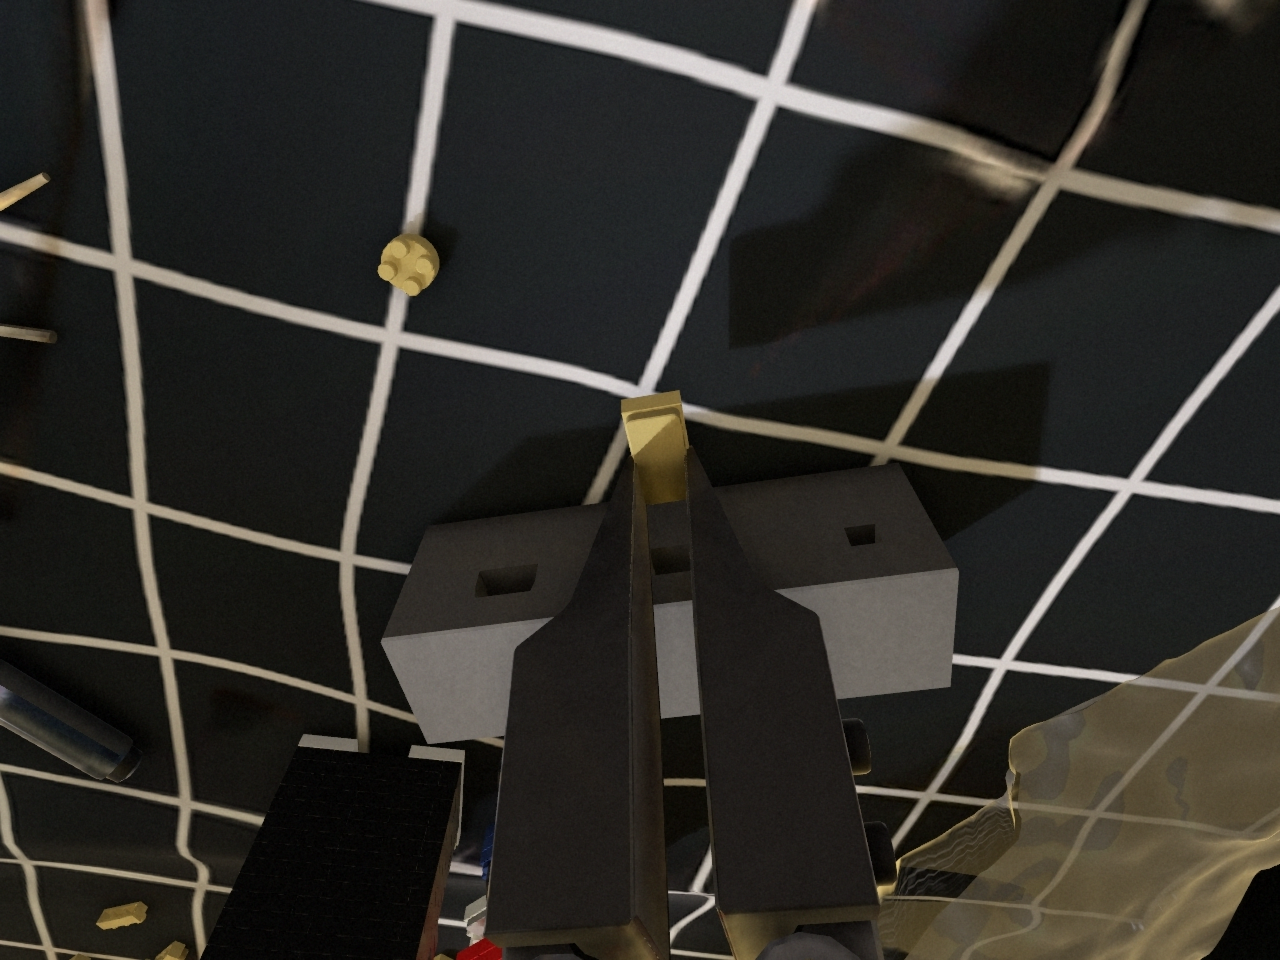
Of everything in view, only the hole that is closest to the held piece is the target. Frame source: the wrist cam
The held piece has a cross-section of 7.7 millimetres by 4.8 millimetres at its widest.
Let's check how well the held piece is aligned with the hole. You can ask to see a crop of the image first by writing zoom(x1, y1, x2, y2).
zoom(510, 360, 820, 670)
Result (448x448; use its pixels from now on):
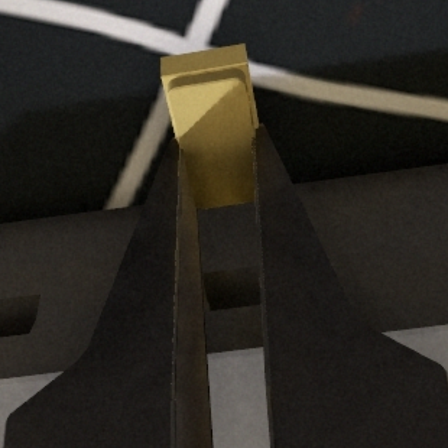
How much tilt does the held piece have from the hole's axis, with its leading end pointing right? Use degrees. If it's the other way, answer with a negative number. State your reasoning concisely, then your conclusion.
Leading end at (229, 192)
10 mm back along its center line: (213, 113)
If it were straight, that would be at (214, 103)
The difference has a component of 3.0 px left
At about 10.79 px/mm, that's 3.0 / 10.79 = 0.3 mm
Its back end leans asin(0.3 / 10) = 2° that way, so its leading end points right
=> +2
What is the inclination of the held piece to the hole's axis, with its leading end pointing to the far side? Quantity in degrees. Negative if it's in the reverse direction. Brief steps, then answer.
If it were straight, the held piece would be seen about 57° from end-on
It's seen about 48° from end-on
Its back end leans 57 - 48 = 9° to the near side, so its leading end points to the far side
=> +9
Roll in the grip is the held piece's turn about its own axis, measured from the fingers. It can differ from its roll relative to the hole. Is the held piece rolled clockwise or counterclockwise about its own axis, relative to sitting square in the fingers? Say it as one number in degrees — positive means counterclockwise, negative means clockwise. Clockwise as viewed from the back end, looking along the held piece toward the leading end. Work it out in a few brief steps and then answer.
Across its leading end, its midline runs from (191, 198) to (268, 186)
Square in the fingers, that would run from (191, 197) to (269, 187)
So it's rolled about 2° counterclockwise
=> +2
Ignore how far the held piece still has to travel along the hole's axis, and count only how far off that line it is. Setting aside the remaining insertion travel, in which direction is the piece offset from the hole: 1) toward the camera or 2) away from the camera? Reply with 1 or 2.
1
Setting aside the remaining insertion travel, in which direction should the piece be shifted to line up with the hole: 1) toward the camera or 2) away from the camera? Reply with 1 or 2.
2
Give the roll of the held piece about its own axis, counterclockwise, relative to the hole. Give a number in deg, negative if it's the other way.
0
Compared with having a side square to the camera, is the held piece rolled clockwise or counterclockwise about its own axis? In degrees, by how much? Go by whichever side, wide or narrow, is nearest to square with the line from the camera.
4° clockwise
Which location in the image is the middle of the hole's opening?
(247, 286)
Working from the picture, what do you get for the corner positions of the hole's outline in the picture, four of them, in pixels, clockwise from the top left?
(201, 273), (289, 261), (294, 300), (202, 312)
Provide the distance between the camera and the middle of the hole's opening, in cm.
12.0 cm
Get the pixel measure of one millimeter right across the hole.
9.3
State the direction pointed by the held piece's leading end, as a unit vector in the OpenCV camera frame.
[0.18, 0.74, 0.65]
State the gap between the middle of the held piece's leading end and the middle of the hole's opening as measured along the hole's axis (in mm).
14.3
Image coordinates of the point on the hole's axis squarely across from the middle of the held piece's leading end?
(228, 174)
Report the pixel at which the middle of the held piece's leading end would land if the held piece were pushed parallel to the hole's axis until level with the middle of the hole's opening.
(248, 305)
